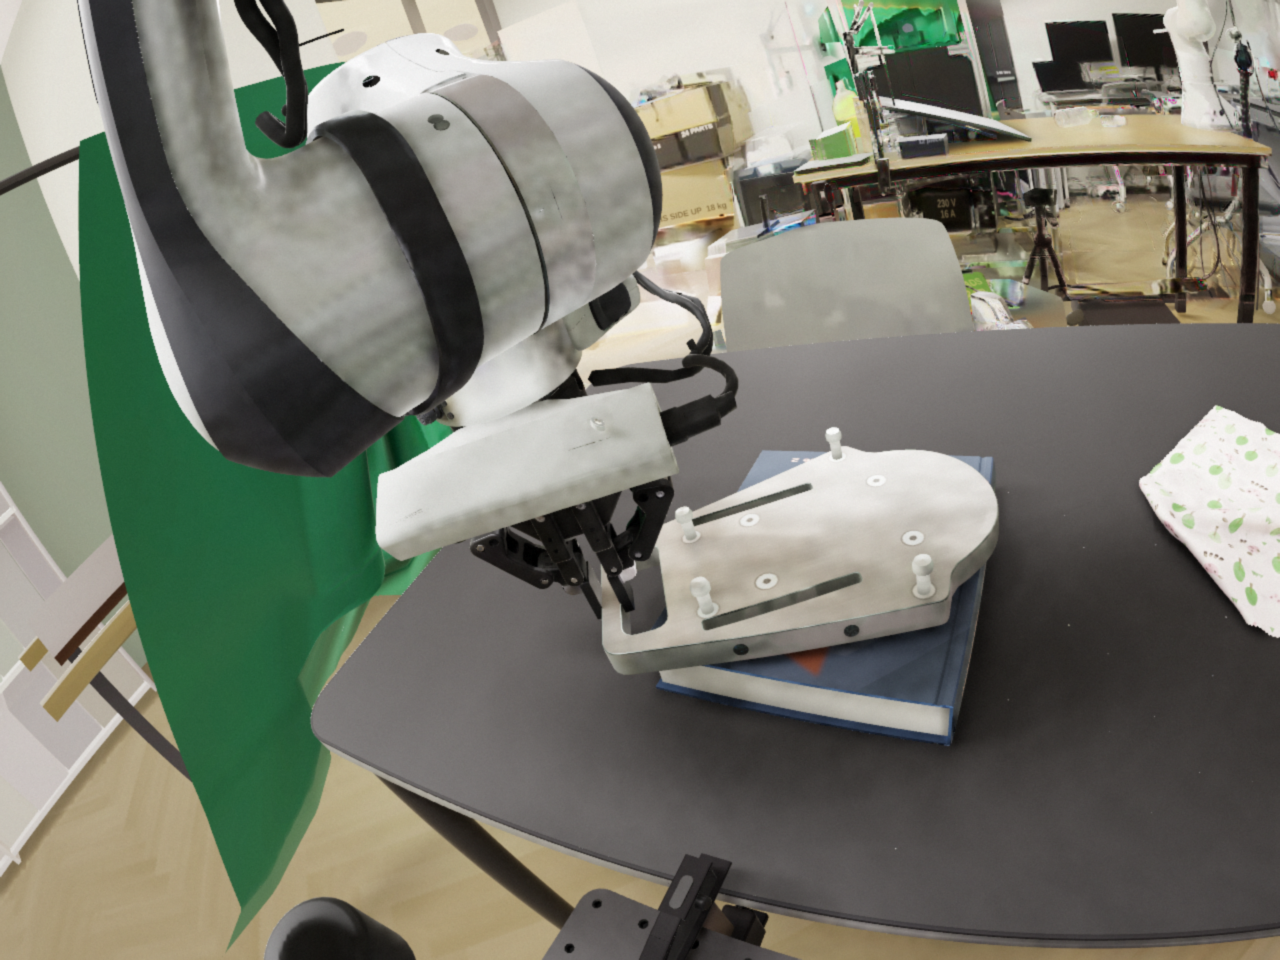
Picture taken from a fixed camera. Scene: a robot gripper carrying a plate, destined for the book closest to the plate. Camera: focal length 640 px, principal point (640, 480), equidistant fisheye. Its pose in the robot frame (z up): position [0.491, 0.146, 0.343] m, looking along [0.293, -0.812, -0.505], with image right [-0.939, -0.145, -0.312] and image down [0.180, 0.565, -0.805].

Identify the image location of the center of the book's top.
(822, 545)
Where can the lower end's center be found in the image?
(804, 561)
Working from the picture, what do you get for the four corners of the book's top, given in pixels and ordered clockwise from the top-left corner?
(761, 450), (966, 454), (914, 700), (636, 649)
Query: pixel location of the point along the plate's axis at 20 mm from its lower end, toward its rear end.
(800, 538)
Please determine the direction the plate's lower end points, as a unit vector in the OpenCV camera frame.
[0.31, 0.81, 0.49]
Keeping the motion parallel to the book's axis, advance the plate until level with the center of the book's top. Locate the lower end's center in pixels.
(805, 564)
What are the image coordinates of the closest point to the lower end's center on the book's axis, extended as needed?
(821, 541)
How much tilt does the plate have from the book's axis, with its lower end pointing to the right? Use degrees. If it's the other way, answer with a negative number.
0
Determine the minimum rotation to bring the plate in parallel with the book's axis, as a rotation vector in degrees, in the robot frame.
[-1, 0, 0]
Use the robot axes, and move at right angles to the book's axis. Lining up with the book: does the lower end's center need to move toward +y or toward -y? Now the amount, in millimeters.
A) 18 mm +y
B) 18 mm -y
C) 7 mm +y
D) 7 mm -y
B
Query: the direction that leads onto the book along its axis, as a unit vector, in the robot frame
[0.00, 0.00, -1.00]
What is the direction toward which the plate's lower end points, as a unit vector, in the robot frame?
[0.00, 0.01, -1.00]
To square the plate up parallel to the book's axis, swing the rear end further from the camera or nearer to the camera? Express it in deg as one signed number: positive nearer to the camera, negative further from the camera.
+1
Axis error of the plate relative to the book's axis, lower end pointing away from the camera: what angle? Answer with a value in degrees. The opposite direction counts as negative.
-1
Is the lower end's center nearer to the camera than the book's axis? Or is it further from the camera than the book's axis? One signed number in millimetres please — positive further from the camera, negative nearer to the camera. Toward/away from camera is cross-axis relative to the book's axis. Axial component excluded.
-17
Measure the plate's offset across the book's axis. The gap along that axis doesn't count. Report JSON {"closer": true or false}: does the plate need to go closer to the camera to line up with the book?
{"closer": false}
